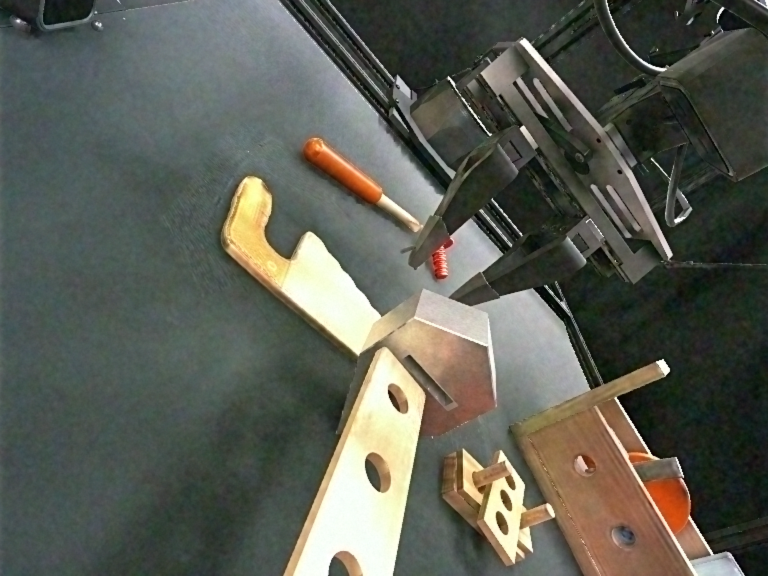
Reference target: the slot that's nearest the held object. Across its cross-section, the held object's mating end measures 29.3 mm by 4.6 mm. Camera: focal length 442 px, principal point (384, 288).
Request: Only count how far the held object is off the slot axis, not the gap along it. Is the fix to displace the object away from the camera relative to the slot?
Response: Yes
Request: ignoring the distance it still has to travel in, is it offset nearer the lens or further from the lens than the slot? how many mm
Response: nearer the lens, 3 mm
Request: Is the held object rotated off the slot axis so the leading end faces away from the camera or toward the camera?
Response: Away
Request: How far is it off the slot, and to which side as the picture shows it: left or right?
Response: 12 mm to the left
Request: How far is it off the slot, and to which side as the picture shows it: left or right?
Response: 12 mm to the left
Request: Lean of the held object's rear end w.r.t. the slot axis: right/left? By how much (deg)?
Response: 0°
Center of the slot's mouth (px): (427, 381)
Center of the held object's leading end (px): (401, 371)
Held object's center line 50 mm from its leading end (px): (377, 456)
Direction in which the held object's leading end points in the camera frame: [0.19, -0.38, 0.90]
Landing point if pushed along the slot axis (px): (402, 368)
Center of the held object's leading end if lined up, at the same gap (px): (426, 384)
